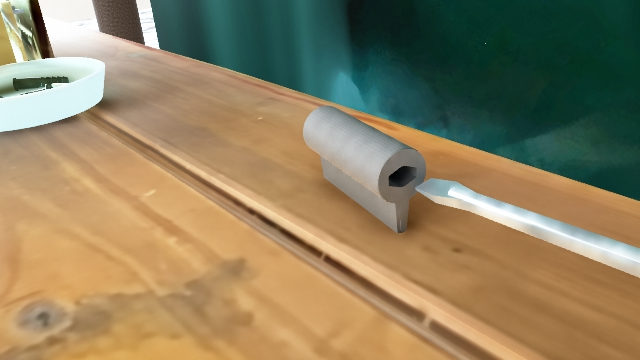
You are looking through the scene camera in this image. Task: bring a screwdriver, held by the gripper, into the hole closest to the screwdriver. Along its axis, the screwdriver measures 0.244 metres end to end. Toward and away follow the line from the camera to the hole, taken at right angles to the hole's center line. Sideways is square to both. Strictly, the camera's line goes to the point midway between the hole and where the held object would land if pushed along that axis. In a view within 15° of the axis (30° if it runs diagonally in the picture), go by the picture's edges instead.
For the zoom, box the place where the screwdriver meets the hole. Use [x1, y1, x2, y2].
[370, 140, 480, 250]
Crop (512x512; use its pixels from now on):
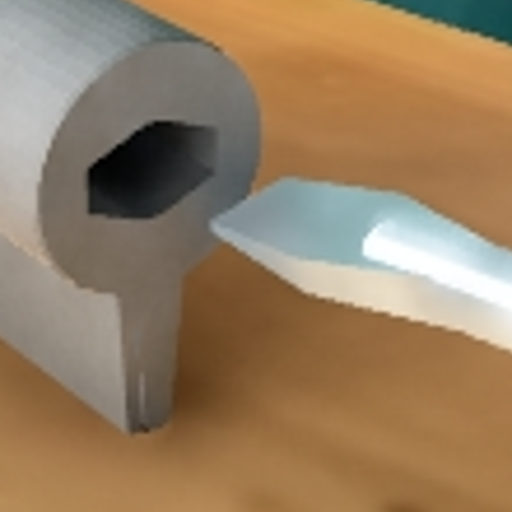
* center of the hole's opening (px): x=152, y=170
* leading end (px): x=248, y=204
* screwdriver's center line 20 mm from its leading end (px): x=432, y=271
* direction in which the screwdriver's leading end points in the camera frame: [-0.44, -0.22, 0.87]
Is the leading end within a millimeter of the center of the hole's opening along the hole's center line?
yes
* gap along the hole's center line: 0.3 mm
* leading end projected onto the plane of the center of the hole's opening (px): x=246, y=203
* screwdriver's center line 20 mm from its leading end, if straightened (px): x=433, y=314
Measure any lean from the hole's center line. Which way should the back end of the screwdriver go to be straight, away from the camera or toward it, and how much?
Away from the camera, 6 degrees.
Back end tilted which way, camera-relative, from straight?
Toward the camera.
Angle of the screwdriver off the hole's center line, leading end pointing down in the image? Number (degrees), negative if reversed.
7
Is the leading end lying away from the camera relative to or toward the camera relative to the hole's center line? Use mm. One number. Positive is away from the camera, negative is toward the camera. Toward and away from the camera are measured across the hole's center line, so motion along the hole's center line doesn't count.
9.7
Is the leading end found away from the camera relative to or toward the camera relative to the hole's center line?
away
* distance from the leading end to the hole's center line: 9.8 mm
